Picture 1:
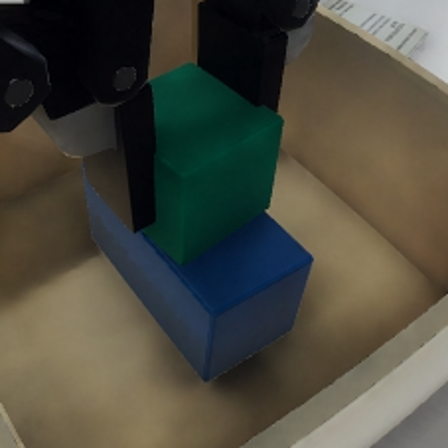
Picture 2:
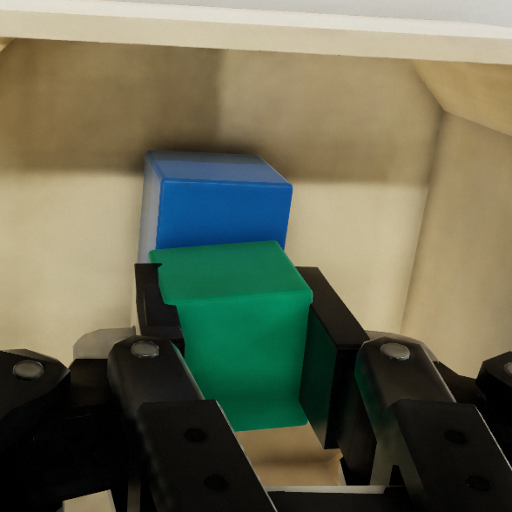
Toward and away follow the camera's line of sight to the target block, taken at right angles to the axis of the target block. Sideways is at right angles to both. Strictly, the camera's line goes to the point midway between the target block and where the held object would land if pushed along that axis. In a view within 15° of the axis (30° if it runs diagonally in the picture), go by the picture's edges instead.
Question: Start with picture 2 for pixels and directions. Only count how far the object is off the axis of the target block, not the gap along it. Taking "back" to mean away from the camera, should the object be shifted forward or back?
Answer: back
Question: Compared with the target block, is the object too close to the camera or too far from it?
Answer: Too close
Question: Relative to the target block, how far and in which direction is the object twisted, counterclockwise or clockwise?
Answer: It's twisted 7° counterclockwise.
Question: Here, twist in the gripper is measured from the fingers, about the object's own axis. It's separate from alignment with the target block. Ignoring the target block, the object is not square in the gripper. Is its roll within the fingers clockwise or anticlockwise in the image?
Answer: Anticlockwise
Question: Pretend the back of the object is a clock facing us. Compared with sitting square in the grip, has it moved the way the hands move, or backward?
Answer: It has moved backward, 5°.
